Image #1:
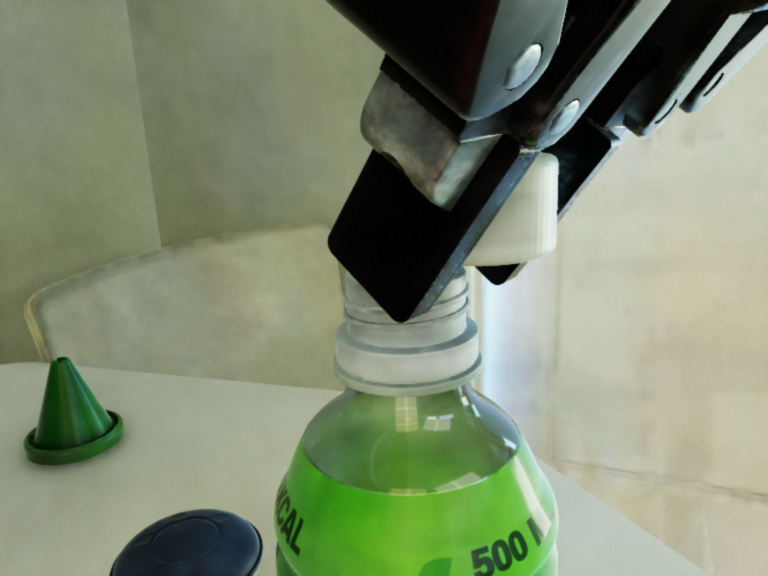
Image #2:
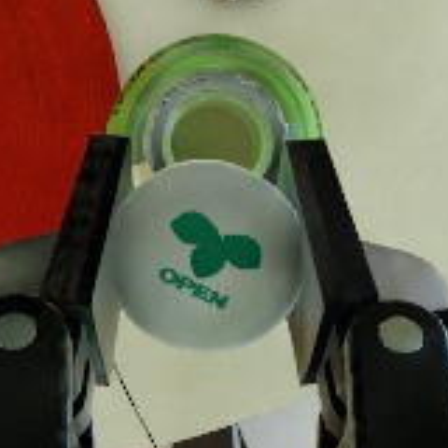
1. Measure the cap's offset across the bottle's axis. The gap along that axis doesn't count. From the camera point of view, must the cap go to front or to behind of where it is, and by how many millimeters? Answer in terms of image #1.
To behind, 11.9 mm
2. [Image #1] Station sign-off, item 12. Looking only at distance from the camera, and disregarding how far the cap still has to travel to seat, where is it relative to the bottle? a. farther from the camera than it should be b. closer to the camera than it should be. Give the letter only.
b
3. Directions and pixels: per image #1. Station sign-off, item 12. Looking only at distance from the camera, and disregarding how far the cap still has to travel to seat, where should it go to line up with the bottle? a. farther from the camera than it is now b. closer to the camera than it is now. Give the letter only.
a
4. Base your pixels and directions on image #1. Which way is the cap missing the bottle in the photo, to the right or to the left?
It's missing it to the right.
